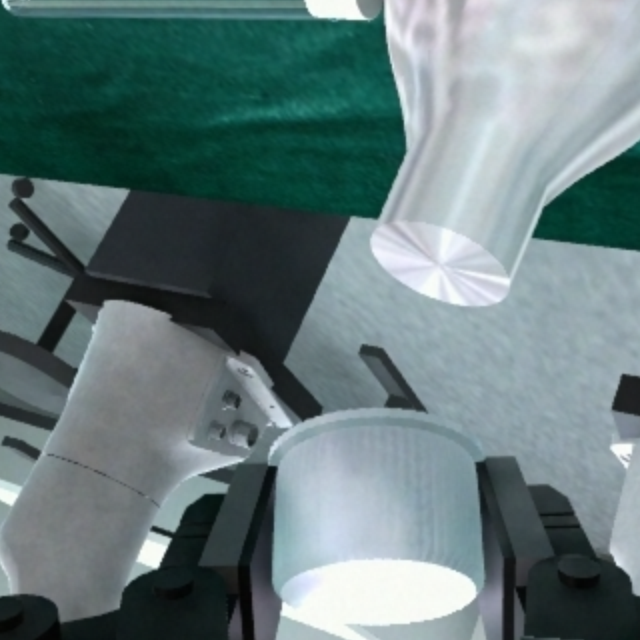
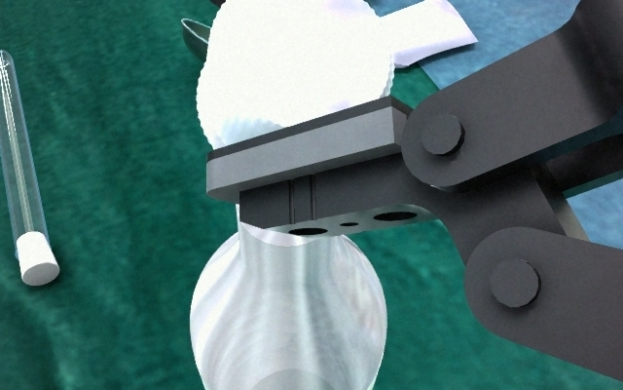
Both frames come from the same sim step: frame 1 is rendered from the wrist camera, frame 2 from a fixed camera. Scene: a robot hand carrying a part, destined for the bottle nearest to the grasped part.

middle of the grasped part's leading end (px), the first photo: [376, 460]
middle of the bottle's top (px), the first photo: [438, 266]
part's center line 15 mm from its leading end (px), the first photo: [378, 549]
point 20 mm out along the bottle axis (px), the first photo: [398, 365]
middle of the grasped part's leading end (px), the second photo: [284, 103]
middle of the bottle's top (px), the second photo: [287, 202]
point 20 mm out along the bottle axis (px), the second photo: [285, 149]
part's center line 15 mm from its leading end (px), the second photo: [298, 68]
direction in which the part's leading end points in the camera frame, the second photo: [-0.21, 0.26, 0.94]
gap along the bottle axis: 37 mm
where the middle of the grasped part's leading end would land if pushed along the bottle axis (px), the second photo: [288, 210]
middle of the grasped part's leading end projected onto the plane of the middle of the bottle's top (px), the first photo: [453, 271]
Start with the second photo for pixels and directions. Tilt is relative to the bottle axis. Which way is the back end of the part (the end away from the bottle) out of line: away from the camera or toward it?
Toward it
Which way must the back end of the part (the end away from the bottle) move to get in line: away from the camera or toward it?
Away from the camera
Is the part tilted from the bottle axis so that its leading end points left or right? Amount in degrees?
10.3° left
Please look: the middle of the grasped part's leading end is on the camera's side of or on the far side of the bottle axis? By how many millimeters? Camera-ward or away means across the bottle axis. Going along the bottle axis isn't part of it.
3 mm to the camera's side
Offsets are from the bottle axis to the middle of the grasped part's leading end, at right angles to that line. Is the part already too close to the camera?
Yes
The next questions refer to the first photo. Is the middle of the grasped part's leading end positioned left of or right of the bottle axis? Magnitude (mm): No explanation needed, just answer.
3 mm right
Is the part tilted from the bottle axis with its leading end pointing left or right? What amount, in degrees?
20.3° left
